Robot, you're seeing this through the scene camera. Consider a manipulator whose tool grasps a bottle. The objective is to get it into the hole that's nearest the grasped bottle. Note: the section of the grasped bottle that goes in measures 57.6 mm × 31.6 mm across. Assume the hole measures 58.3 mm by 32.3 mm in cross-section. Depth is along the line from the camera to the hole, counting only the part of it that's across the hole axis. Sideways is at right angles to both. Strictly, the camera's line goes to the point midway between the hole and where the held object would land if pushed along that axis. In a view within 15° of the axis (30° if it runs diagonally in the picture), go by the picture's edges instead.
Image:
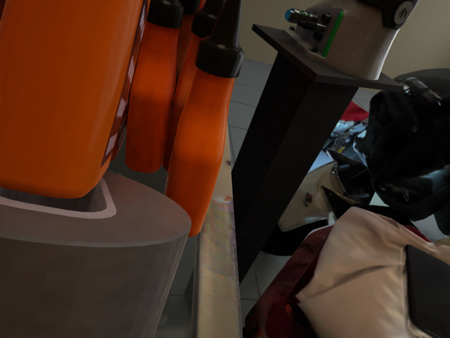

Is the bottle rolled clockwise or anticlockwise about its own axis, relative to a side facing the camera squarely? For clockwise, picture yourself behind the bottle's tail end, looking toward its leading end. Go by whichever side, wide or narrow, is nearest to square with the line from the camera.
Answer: Clockwise
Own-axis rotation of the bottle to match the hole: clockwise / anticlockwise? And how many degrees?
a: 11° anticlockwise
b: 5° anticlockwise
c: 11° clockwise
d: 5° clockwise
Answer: a
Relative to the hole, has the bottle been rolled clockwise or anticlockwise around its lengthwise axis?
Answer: Clockwise
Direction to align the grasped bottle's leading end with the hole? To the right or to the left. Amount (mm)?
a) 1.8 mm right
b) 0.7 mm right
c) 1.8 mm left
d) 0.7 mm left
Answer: b
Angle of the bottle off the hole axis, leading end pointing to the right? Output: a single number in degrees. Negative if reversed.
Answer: 3
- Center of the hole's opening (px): (54, 180)
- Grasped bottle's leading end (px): (53, 174)
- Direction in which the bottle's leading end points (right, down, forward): [-0.28, 0.96, 0.08]
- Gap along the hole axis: 1.8 mm
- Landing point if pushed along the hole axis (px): (52, 179)
